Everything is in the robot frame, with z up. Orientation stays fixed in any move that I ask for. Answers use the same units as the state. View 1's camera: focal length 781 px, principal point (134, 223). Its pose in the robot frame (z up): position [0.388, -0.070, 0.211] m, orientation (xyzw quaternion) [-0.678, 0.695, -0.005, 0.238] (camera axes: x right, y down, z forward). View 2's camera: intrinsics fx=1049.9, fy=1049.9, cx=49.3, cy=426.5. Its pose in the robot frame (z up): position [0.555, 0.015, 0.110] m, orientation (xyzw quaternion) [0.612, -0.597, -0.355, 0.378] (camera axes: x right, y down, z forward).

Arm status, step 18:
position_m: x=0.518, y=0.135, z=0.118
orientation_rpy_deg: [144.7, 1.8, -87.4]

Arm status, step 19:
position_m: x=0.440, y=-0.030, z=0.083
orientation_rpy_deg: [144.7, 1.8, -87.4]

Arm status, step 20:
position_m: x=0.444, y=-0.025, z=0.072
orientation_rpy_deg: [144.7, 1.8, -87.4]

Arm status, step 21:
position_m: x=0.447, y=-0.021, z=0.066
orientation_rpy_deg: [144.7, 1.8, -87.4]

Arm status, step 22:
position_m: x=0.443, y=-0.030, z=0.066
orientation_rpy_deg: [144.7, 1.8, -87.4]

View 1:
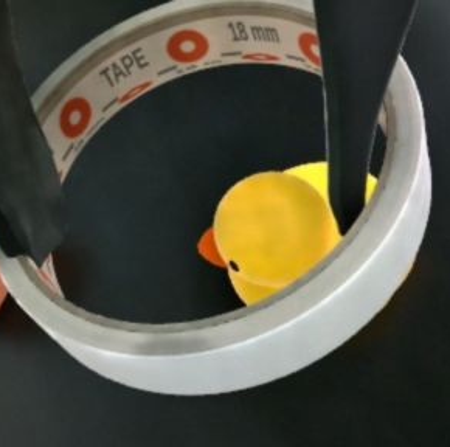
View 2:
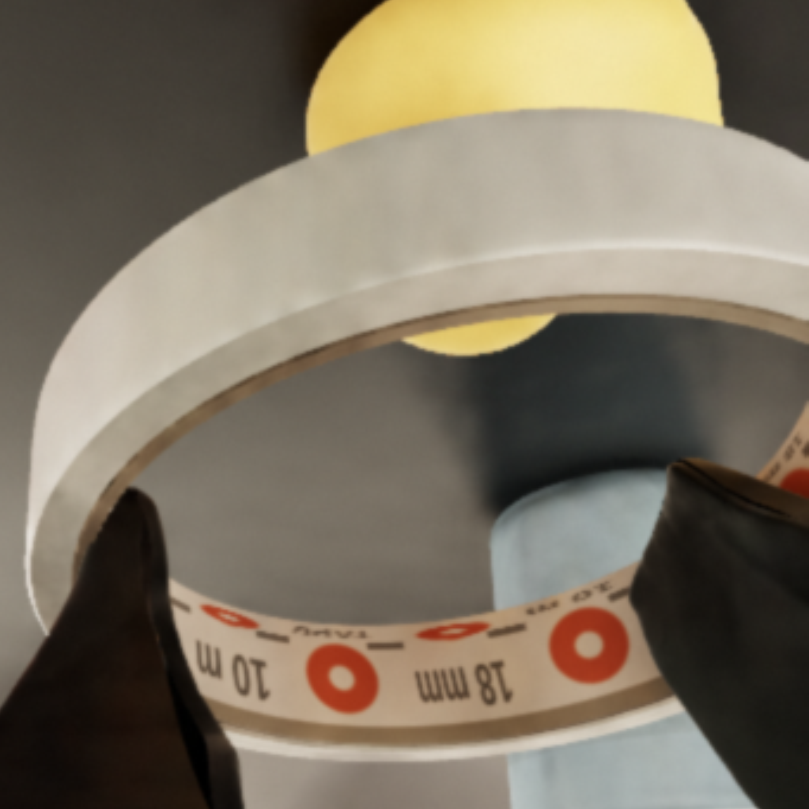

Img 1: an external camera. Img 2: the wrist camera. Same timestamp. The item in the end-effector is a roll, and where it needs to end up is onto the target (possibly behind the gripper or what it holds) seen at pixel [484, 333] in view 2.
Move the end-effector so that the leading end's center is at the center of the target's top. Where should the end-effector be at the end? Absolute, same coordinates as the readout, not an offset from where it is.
x=0.445, y=-0.039, z=0.051
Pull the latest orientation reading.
[144.7, 1.8, -87.4]
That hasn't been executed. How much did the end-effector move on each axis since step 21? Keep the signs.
x=-0.004, y=-0.009, z=0.000
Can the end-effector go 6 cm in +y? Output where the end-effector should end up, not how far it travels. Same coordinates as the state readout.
x=0.443, y=0.030, z=0.066
